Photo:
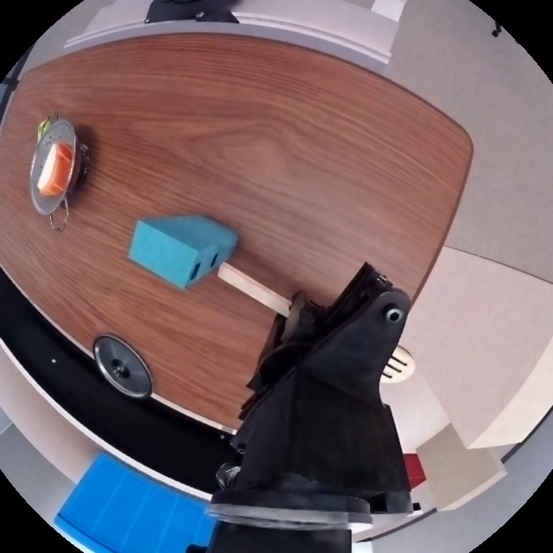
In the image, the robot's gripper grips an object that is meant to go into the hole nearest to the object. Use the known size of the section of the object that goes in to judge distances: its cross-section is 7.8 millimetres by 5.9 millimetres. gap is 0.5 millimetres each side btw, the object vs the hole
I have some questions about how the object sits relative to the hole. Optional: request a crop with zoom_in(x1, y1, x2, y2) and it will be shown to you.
zoom_in(180, 230, 280, 330)
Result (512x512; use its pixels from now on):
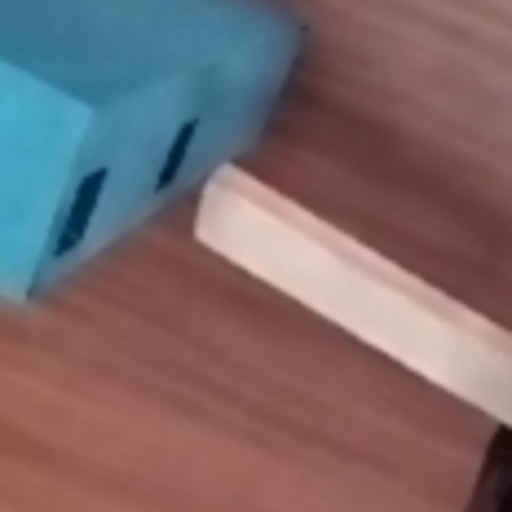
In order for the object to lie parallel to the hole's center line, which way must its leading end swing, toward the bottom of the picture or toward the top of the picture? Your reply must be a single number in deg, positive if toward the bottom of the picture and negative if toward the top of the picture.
4
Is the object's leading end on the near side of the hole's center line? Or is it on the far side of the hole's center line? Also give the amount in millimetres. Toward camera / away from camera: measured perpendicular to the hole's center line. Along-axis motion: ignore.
Hard to tell from this view: somewhere between 13.0 mm to the near side and 3.0 mm to the near side. A closer look or another angle would help.
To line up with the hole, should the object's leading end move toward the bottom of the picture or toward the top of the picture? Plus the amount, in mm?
Up, 2.5 mm
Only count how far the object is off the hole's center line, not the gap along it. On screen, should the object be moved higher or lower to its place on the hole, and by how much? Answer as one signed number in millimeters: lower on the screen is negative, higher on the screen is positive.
+2.5 mm
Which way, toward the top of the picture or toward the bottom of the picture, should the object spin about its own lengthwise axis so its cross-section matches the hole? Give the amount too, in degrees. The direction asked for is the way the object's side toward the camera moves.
Hard to tell from this view: probably between 15° up and 15° down. I'd look again from closer, or from another side.
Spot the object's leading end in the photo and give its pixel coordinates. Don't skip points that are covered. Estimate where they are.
[204, 194]
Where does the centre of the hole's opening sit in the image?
[176, 155]
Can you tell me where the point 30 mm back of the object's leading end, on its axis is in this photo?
[437, 335]
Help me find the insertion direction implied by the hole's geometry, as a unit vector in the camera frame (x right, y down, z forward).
[-0.89, -0.45, -0.04]
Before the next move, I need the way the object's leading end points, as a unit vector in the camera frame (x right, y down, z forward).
[-0.86, -0.51, -0.05]
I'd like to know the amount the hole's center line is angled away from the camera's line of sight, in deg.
77°
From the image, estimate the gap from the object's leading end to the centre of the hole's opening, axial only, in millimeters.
6.0 mm
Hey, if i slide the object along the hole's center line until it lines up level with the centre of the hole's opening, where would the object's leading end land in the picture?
[157, 170]
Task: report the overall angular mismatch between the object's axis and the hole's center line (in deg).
4°
